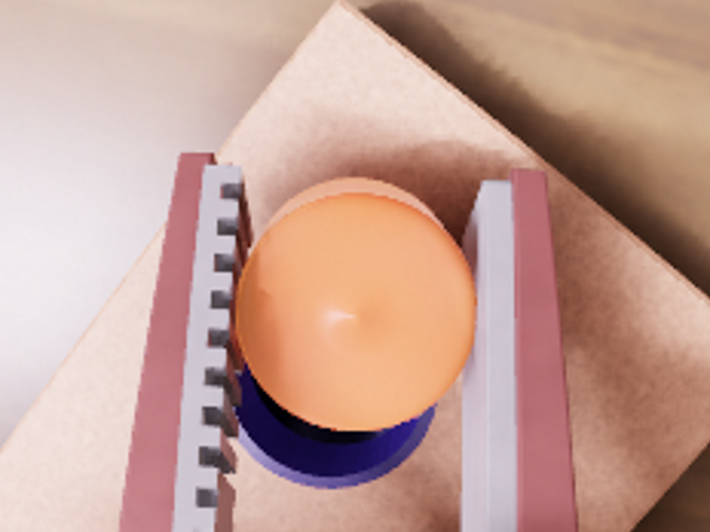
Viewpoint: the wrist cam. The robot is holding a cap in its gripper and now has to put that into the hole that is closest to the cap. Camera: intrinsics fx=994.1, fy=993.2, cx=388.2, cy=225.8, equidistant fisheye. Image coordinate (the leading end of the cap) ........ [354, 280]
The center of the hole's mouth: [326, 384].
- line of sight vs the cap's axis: 9.1 degrees
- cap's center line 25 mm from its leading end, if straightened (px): [334, 317]
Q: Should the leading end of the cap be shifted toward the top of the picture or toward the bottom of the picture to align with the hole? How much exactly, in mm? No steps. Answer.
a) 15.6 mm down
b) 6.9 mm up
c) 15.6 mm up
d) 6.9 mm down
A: a
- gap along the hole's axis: 5.0 mm
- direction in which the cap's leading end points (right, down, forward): [-0.04, -0.10, 0.99]
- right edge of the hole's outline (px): [425, 385]
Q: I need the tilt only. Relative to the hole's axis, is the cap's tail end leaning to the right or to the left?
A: right
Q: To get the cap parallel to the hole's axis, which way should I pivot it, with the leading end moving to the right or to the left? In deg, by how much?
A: right, 5.4 degrees
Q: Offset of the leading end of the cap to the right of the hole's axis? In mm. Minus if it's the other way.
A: +4.5
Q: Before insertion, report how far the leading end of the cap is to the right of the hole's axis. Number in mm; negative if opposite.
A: +4.5
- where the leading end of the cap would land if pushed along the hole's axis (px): [357, 275]
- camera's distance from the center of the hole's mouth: 14.0 cm
